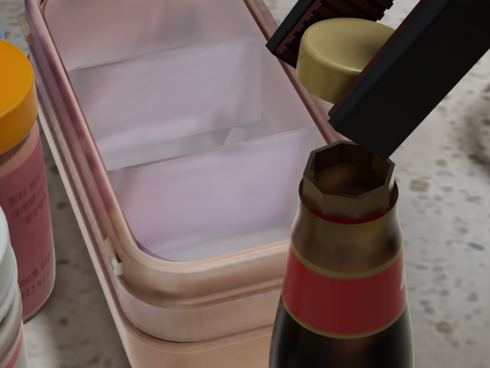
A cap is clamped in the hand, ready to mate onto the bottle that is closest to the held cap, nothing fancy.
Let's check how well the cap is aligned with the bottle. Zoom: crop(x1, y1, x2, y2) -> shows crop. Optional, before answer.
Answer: crop(230, 60, 470, 300)
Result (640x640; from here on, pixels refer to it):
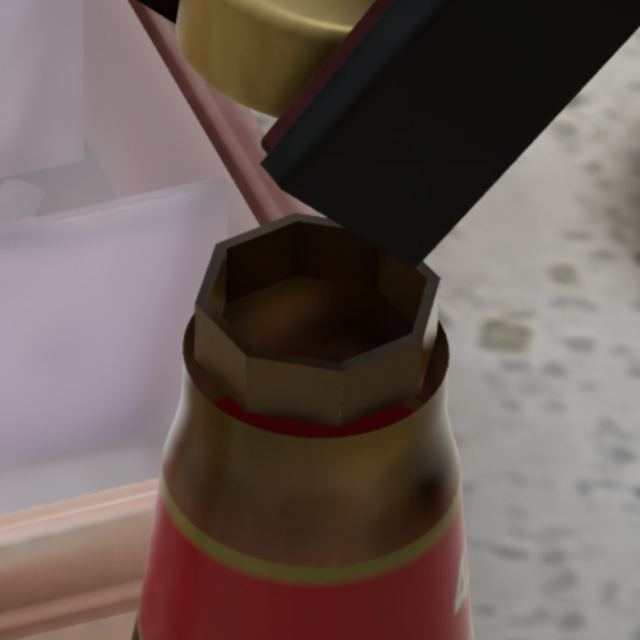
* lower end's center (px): (328, 53)
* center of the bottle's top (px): (318, 290)
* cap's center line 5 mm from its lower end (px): (335, 12)
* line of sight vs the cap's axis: 61 degrees
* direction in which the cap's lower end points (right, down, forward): [-0.11, 0.83, 0.55]
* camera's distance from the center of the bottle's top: 47.6 cm
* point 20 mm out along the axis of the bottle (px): (323, 151)
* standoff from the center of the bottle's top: 33.7 mm
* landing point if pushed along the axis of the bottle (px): (318, 291)
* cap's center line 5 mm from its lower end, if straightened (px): (329, 15)

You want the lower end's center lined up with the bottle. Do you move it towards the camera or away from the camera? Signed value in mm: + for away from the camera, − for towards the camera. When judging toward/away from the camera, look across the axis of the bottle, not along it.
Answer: 0.3

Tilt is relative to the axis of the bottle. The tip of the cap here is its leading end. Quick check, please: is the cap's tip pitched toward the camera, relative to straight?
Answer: Yes

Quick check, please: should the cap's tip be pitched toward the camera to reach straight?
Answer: No

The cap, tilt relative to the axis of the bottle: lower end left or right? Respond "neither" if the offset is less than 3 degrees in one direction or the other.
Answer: left

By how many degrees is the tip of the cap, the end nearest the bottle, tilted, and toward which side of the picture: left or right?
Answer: 7° to the left
